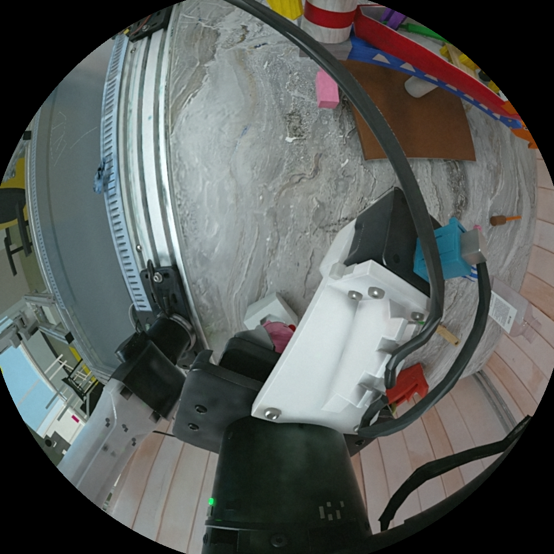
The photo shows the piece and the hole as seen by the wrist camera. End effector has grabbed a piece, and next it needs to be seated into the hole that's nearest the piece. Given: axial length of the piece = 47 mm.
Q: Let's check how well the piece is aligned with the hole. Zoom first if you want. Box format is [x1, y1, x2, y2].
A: [220, 290, 320, 390]
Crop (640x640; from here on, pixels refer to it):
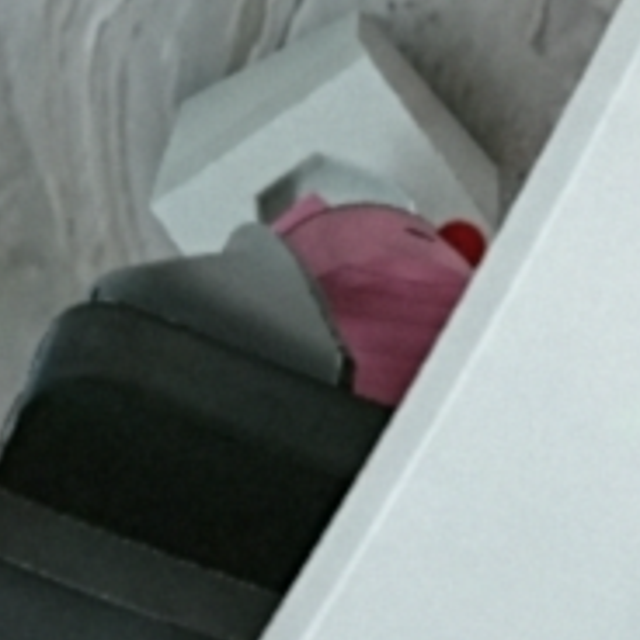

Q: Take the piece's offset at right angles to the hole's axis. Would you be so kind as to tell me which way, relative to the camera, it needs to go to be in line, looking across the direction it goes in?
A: Away from the camera

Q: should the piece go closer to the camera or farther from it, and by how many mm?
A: farther from the camera, 2.4 mm

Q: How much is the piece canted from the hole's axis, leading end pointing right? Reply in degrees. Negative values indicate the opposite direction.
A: -2

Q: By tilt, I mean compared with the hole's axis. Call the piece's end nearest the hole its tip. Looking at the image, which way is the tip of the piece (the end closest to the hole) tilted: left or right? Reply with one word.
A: left

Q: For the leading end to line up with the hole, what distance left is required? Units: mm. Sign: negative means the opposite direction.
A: -0.4

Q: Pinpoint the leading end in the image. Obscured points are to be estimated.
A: (347, 278)

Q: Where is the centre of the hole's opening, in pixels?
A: (340, 244)

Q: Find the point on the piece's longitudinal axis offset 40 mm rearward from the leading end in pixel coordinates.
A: (383, 369)

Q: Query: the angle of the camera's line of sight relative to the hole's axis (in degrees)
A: 17°

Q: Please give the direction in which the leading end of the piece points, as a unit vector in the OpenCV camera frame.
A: [-0.13, -0.02, 0.99]

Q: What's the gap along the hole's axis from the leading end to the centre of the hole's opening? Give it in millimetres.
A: 26.7 mm

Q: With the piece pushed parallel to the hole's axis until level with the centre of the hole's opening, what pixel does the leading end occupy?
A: (334, 232)
